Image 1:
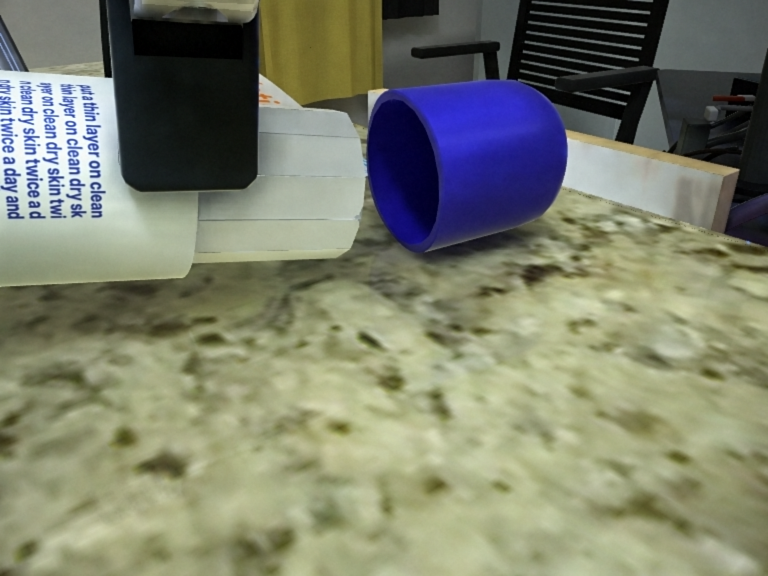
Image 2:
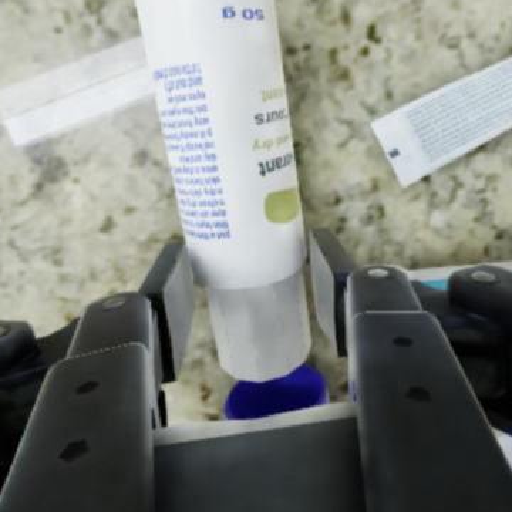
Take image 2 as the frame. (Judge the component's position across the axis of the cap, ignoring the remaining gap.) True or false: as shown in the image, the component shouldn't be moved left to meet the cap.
True

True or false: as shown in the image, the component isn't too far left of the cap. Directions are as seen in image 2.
False

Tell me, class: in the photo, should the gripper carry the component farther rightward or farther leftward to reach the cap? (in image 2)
It should carry it farther rightward.

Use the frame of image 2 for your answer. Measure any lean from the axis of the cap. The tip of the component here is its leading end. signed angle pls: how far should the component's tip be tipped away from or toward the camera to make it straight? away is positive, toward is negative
-10°

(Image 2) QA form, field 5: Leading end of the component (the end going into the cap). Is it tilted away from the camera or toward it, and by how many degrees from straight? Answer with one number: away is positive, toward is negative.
10°
